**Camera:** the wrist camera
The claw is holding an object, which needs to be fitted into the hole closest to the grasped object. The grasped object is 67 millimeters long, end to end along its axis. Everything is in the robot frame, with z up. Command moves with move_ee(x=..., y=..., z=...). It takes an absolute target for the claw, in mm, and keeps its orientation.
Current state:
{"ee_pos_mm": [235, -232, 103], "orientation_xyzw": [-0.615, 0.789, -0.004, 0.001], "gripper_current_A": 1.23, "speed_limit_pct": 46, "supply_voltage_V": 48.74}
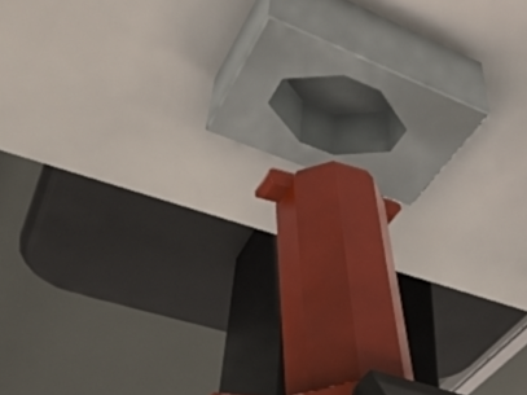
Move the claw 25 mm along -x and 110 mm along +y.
move_ee(x=210, y=-122, z=103)
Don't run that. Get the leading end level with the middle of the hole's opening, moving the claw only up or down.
move_ee(x=235, y=-232, z=73)
